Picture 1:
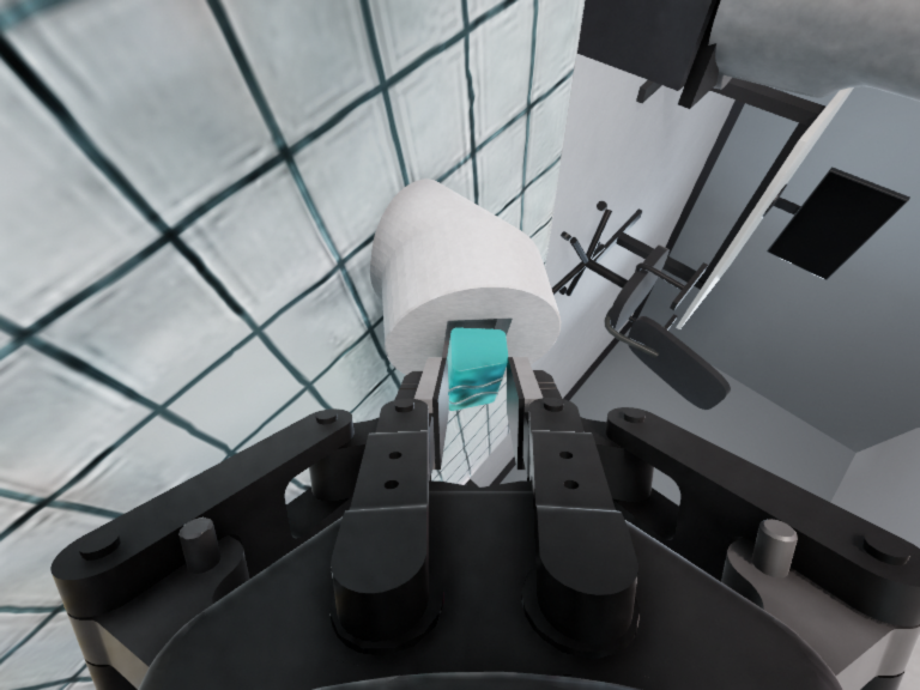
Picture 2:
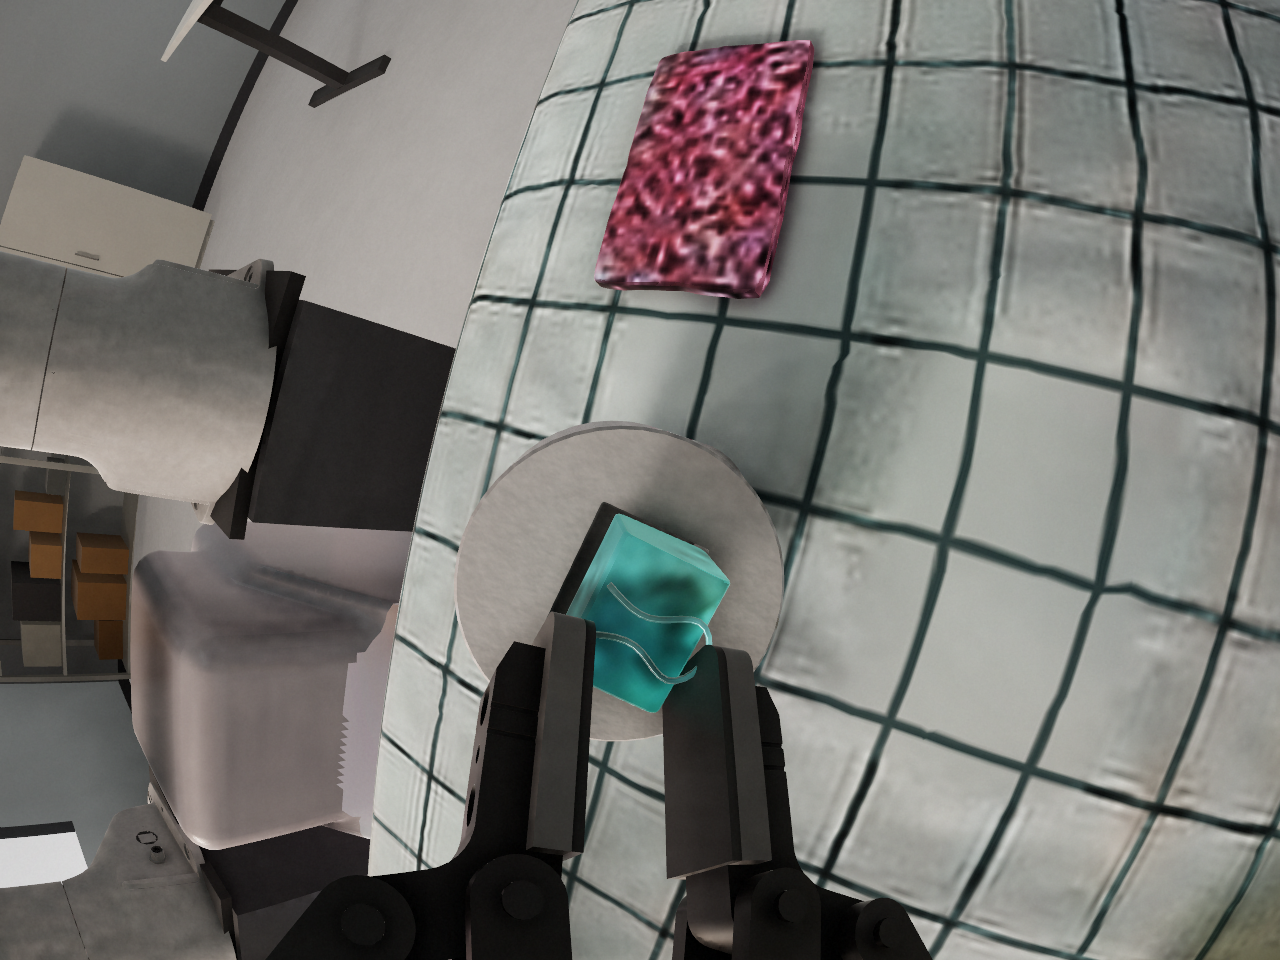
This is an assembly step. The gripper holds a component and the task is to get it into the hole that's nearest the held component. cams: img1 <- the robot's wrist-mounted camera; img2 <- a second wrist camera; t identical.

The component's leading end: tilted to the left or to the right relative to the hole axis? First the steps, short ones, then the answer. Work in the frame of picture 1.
Leading end at (473, 350)
20 mm back along its center line: (476, 395)
If it were straight, that would be at (481, 396)
The difference has a component of 5.0 px to the left
At about 2.77 px/mm, that's 5.0 / 2.77 = 1.8 mm
Its tail end leans asin(1.8 / 20) = 5° that way, so its leading end points to the right
Answer: Right
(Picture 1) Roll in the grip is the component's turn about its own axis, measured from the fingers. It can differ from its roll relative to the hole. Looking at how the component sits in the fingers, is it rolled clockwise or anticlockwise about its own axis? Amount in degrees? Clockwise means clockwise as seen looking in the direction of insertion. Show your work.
Across its leading end, its midline runs from (448, 349) to (498, 351)
Square in the fingers, that would run from (448, 351) to (498, 349)
So it's rolled about 8° clockwise
Answer: Clockwise, 8°
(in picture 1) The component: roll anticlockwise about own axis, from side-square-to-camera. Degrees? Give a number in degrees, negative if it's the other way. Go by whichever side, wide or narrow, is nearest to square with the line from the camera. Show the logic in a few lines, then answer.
Across its leading end, its midline runs from (448, 349) to (498, 351)
Square to the camera, that would run from (448, 352) to (498, 349)
So it's rolled about 10° clockwise
Answer: -10
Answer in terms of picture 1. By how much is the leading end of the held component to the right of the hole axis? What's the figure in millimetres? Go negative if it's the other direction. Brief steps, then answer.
Leading end at (473, 350), hole at (474, 344)
Gap along the axis ≈ 1.8 mm
Pushed straight in, it lands at (472, 346)
Its miss has a component of 2.1 px to the left
Scale that way ≈ 2.58 px/mm
Offset = 2.1 / 2.58 = 0.8 mm
Answer: -0.8
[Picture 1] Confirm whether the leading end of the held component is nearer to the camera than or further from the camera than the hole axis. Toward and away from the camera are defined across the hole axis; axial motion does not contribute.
Further
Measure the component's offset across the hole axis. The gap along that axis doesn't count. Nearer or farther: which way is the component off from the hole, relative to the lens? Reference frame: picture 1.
Farther
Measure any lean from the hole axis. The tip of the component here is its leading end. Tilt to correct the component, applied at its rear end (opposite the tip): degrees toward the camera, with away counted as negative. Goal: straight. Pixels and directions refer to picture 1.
-4°
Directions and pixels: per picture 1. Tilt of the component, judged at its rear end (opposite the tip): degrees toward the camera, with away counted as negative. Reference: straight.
4°
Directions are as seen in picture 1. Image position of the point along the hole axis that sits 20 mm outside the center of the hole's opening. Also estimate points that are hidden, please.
(482, 390)
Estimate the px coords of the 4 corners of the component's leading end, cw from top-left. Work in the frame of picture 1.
(451, 326), (504, 329), (492, 371), (445, 369)
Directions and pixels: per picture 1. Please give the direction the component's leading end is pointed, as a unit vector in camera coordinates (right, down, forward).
[-0.04, -0.80, 0.60]
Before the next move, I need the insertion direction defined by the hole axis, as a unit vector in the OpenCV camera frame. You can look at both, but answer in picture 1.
[-0.13, -0.83, 0.54]
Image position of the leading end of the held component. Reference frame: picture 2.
(628, 592)
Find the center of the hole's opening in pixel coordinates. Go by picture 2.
(622, 596)
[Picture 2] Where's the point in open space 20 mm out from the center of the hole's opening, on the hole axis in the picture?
(631, 632)
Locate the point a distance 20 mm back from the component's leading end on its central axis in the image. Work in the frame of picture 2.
(647, 638)
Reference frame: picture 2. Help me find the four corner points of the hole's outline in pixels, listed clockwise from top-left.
(602, 500), (710, 550), (640, 683), (535, 640)
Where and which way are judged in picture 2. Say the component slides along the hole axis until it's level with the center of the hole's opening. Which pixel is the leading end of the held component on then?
(628, 590)
